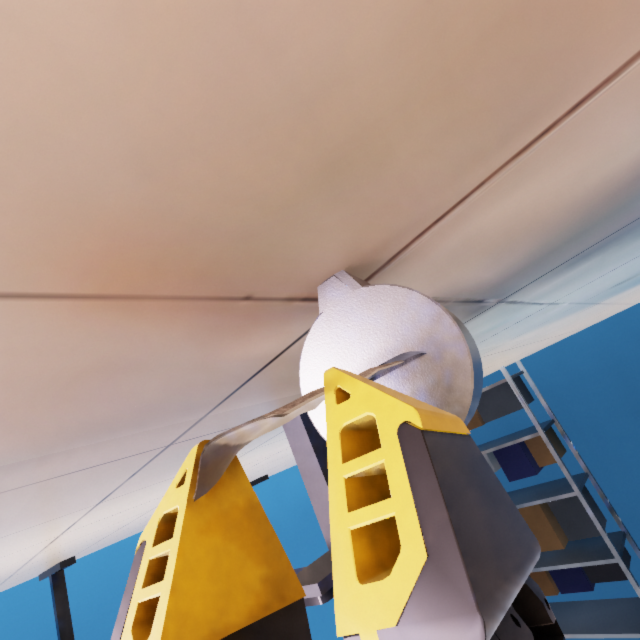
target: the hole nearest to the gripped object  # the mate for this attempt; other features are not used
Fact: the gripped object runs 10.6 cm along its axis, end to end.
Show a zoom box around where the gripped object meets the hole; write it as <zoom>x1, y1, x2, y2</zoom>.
<zoom>150, 280, 510, 640</zoom>
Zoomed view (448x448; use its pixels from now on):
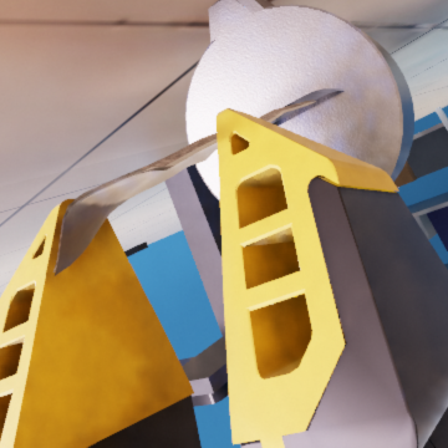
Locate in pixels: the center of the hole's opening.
x=280, y=116
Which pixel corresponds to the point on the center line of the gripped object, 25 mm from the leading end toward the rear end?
x=232, y=138
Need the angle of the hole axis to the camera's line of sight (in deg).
21
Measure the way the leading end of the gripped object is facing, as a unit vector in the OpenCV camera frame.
[0.43, -0.02, 0.90]
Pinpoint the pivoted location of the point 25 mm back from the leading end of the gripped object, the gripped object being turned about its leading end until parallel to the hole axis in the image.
x=228, y=129
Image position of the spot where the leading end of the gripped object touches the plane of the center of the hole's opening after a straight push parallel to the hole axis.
x=264, y=126
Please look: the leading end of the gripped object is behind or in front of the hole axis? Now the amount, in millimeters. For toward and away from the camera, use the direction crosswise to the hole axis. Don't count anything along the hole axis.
8.0 mm behind
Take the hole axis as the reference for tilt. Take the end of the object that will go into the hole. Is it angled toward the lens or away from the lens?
Away from the lens
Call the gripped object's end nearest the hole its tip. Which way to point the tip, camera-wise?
Toward the camera.
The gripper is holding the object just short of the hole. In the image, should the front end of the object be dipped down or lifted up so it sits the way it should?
down
